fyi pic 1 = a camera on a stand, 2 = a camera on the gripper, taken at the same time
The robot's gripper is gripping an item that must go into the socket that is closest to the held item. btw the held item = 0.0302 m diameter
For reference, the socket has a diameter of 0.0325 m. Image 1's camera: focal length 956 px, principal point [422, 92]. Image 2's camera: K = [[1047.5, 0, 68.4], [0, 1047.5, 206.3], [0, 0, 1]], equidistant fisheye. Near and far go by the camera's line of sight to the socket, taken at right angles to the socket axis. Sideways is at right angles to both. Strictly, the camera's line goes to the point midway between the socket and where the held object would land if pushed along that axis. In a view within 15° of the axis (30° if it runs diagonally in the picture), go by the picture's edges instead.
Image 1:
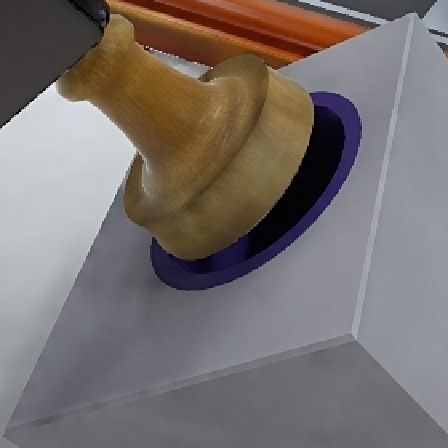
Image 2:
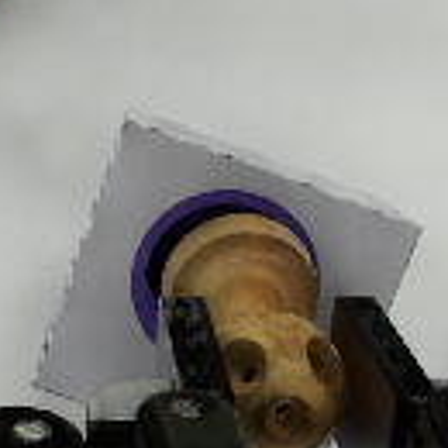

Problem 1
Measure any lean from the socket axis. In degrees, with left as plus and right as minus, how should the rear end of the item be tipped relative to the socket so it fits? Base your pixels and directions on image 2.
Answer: +3°
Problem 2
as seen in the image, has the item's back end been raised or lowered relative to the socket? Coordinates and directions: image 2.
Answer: it's been lowered.
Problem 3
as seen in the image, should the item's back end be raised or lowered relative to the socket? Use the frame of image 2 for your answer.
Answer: it should be raised.
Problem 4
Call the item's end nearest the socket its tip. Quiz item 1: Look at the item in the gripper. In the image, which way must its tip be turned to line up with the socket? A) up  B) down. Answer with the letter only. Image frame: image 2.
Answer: B
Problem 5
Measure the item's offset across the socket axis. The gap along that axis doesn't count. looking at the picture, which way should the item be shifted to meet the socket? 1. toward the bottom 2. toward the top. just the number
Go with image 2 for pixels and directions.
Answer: 1
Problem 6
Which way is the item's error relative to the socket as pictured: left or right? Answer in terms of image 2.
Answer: Right
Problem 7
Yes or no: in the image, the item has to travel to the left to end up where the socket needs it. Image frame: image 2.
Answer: Yes
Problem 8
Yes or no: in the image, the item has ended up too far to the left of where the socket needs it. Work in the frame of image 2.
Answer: No
